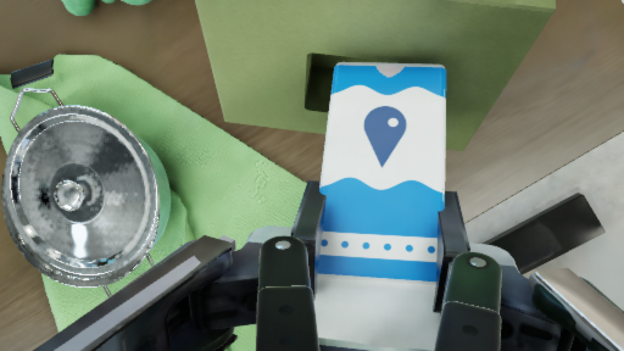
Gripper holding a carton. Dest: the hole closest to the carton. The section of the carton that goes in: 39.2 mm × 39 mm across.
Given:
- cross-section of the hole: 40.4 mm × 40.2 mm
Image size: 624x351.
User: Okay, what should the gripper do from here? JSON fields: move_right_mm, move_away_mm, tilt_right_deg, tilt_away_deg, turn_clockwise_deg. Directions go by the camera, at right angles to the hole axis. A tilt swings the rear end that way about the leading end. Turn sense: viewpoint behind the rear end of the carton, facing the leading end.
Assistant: {"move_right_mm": -12.4, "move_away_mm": 4.2, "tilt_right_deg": -1, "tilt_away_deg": -1, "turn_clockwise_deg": 10}
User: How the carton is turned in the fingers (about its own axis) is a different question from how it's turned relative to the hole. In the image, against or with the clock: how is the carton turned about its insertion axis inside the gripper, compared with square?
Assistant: against the clock
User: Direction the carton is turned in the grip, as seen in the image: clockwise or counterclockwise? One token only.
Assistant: counterclockwise
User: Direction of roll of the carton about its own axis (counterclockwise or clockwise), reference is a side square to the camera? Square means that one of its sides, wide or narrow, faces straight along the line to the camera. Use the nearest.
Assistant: counterclockwise
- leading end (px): (388, 89)
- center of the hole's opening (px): (356, 89)
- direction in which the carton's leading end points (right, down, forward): [0.11, -0.91, 0.39]
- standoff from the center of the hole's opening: 1.7 mm
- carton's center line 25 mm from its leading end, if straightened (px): (384, 148)
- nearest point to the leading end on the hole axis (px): (355, 93)
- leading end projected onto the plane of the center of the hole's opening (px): (389, 85)
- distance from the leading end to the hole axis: 13.1 mm
